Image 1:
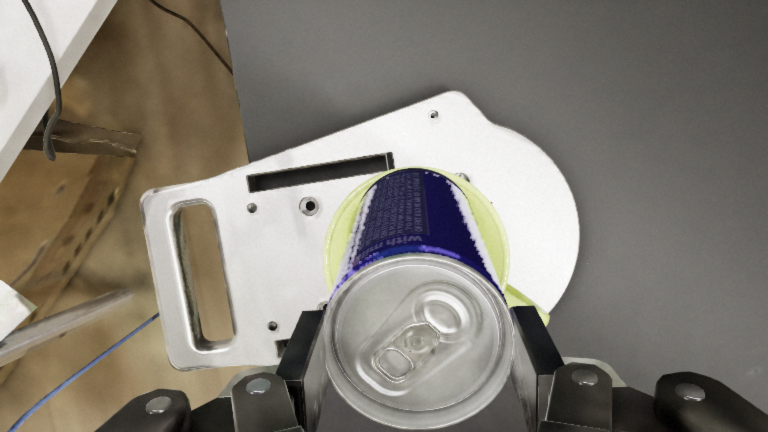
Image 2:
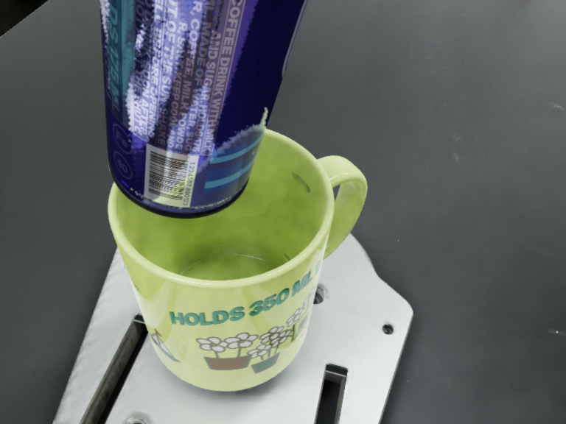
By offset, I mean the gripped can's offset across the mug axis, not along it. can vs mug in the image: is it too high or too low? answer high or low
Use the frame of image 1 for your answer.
high
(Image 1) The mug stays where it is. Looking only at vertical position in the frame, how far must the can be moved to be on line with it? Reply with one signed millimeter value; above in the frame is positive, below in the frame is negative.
-16.9 mm
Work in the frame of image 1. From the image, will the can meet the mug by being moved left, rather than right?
No
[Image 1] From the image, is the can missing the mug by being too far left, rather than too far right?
Yes
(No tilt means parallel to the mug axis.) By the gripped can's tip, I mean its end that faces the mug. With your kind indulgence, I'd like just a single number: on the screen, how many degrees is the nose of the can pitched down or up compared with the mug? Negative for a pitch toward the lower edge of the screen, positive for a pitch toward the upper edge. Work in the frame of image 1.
+13°
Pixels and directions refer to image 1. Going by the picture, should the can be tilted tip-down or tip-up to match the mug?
tip-down
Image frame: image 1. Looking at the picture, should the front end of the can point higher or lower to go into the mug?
lower
